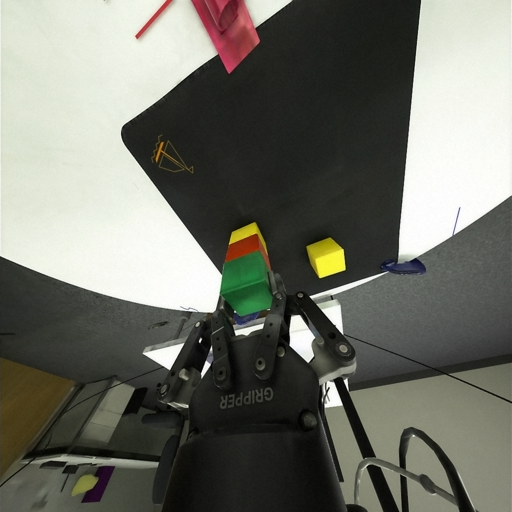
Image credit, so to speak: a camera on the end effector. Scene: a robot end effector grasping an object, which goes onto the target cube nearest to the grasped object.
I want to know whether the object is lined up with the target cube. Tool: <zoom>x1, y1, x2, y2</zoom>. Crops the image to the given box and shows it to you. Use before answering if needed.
<zoom>220, 210, 320, 310</zoom>
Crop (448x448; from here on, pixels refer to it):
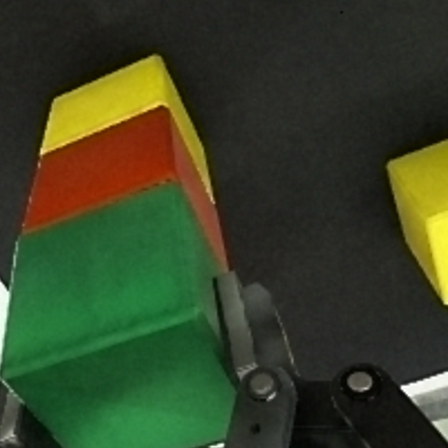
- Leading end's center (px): [129, 264]
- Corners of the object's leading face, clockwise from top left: [15, 234], [177, 175], [232, 291], [90, 337]
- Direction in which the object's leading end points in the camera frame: [-0.07, -0.61, 0.79]
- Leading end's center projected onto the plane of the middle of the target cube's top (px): [129, 257]
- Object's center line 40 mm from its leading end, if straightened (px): [129, 362]
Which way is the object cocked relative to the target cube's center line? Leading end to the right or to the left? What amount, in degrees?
Left, 2°
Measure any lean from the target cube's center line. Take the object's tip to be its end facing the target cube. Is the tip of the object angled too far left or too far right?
Too far left
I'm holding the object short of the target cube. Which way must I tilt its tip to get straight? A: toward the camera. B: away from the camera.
B
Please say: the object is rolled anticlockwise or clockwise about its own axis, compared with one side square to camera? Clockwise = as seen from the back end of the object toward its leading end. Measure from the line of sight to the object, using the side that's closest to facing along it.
Anticlockwise
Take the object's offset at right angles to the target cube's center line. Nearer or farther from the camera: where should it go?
farther
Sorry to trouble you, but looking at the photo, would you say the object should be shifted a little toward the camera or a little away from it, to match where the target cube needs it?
away
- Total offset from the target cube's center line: 2.9 mm
